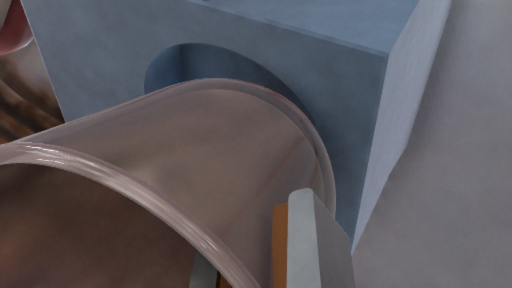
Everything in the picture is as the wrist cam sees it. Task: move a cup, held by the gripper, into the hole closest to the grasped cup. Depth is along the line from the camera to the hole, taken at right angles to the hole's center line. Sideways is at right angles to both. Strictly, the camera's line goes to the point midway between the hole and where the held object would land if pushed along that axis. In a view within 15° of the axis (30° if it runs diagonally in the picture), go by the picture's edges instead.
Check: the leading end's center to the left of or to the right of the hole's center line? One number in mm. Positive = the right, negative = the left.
8.5
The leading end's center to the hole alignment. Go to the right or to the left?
left
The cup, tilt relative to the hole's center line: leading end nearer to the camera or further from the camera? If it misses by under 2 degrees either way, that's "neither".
further
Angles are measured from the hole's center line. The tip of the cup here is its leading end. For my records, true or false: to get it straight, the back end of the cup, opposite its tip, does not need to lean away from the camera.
False
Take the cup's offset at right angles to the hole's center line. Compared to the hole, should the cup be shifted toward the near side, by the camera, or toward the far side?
Toward the far side, 8.0 mm.
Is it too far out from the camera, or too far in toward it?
Too far in toward the camera, 8.0 mm.
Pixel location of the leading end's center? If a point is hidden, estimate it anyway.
(253, 152)
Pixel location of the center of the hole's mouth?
(230, 130)
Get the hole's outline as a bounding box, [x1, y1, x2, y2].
[144, 42, 325, 202]
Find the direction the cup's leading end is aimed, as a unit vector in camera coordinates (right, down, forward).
[0.41, -0.48, 0.77]
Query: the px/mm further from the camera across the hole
2.2
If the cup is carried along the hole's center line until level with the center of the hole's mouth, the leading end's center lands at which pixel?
(266, 134)
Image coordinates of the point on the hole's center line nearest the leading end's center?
(216, 147)
